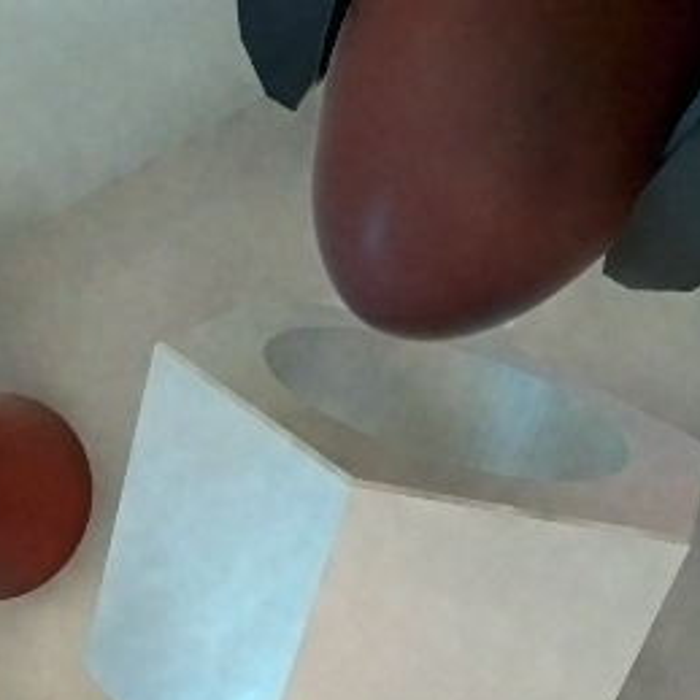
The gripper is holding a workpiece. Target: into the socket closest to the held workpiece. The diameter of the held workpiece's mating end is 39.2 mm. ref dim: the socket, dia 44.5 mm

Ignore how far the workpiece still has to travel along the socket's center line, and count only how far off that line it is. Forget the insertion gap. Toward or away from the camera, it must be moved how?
Away from the camera
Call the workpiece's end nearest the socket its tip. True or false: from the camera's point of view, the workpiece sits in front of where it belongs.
True
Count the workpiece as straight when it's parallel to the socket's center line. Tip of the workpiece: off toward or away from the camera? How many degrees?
Toward, 16.0°
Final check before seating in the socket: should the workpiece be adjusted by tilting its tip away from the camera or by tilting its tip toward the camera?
It should be adjusted by tilting its tip 16.0° away from the camera.
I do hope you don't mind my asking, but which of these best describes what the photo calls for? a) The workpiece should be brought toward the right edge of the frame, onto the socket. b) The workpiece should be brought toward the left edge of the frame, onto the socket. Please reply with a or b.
a
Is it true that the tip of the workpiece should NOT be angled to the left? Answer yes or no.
yes
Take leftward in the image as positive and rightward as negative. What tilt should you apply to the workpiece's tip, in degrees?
-11.3°
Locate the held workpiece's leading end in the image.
(376,331)
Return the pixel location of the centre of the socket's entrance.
(443,394)
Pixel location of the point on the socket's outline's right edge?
(629,450)
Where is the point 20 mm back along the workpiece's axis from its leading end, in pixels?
(467,166)
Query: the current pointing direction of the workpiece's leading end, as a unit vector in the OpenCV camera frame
[-0.45, 0.86, 0.23]
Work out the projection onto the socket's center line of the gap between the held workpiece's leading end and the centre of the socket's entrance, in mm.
6.9
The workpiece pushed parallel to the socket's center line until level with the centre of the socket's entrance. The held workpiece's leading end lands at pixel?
(358,386)
